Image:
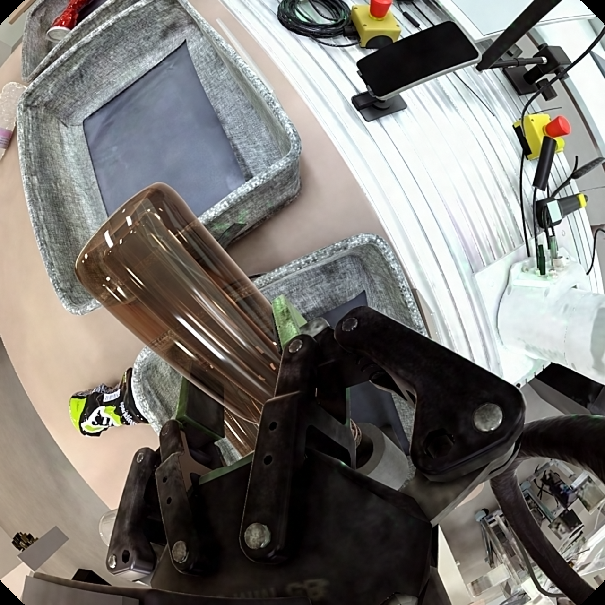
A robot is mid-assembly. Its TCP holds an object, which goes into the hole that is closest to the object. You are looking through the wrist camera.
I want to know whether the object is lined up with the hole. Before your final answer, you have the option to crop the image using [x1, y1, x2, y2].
[300, 410, 400, 510]
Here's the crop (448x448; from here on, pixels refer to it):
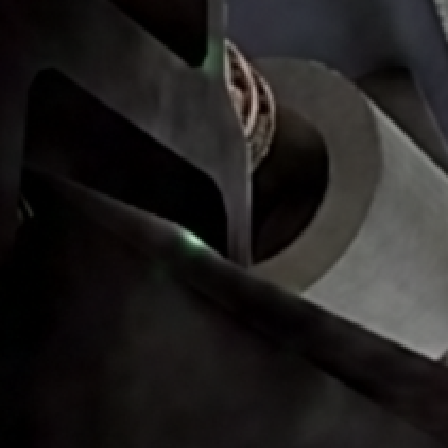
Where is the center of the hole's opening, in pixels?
(243, 184)
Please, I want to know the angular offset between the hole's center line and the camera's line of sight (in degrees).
36
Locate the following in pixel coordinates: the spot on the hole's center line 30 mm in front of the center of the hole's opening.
(156, 118)
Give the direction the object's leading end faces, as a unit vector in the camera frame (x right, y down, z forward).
[0.54, 0.67, 0.51]
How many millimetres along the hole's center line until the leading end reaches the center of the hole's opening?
17.8 mm
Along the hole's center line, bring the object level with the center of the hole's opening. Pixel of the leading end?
(255, 169)
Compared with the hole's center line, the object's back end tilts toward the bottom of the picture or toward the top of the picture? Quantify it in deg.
1 degree down
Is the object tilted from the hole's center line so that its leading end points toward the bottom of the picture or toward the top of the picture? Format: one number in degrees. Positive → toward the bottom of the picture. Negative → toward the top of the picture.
-1
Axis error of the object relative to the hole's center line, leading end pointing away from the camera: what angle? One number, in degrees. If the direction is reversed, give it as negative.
+6
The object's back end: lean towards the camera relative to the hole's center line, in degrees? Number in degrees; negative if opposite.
+6
